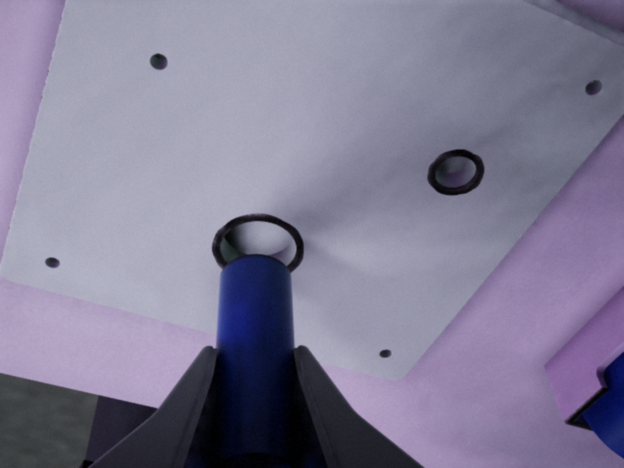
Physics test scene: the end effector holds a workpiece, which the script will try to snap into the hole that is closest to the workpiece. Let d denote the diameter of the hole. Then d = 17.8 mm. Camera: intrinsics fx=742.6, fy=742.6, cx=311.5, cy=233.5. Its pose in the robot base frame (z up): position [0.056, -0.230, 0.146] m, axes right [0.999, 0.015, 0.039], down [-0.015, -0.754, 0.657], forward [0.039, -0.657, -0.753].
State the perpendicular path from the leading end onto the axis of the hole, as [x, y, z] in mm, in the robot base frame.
[0.3, -2.9, 0.0]
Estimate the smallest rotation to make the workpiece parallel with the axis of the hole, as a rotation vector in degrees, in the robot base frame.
[0, -1, 0]
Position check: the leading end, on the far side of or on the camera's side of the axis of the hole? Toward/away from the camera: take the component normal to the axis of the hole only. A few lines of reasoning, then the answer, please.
Leading end at (255, 278), hole at (258, 250)
Gap along the axis ≈ 12.7 mm
Pushed straight in, it lands at (256, 241)
Its miss has a component of 9.1 px towards the camera
Scale that way ≈ 3.14 px/mm
Offset = 9.1 / 3.14 = 2.9 mm
So: Camera's side
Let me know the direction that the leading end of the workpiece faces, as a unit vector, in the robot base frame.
[-0.01, -0.01, -1.00]
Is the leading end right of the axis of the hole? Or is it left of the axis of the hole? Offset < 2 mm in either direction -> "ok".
ok
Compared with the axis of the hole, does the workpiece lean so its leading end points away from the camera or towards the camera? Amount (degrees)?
0 degrees
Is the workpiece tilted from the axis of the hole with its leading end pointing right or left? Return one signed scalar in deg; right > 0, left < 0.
-1
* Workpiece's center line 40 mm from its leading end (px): (254, 432)
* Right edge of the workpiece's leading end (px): (291, 279)
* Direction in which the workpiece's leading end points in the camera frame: [-0.05, -0.65, 0.76]
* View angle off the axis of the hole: 42 degrees
